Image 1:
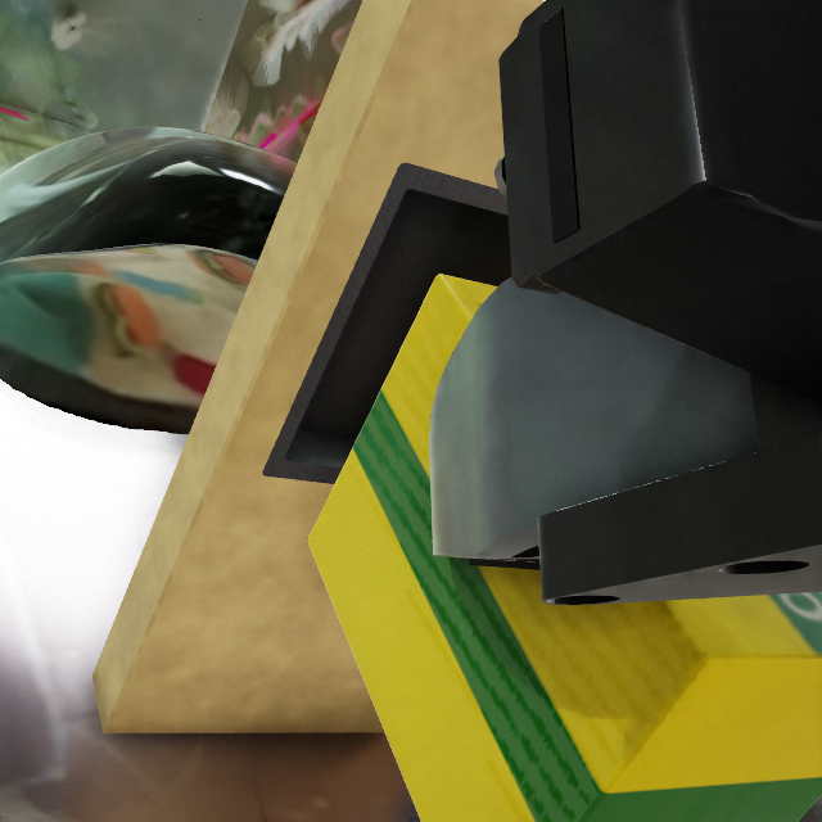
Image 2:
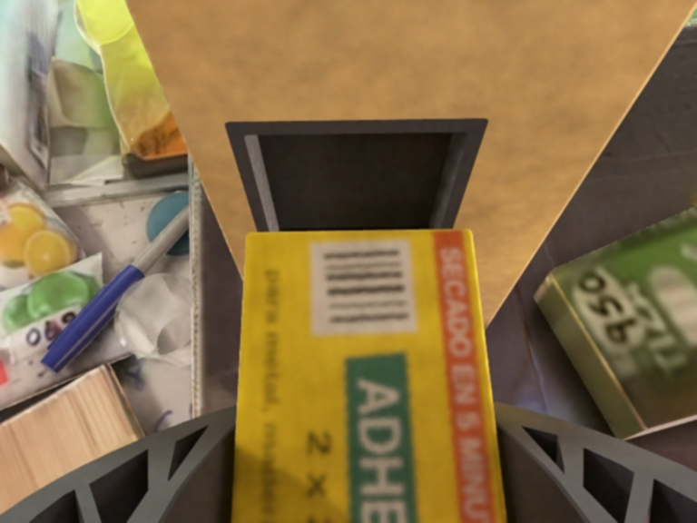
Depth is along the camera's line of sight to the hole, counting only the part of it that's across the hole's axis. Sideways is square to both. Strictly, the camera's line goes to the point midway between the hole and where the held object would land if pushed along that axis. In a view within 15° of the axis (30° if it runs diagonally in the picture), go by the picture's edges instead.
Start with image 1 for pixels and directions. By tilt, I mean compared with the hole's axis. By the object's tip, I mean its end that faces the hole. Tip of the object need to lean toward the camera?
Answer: No
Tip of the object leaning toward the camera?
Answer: Yes
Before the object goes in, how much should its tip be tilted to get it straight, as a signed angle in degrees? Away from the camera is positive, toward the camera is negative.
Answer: +1.7°
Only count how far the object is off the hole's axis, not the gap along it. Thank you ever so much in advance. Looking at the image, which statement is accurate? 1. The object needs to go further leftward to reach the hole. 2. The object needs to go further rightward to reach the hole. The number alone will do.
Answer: 2
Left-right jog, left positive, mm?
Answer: -3.4 mm
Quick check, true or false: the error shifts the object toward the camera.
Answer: False
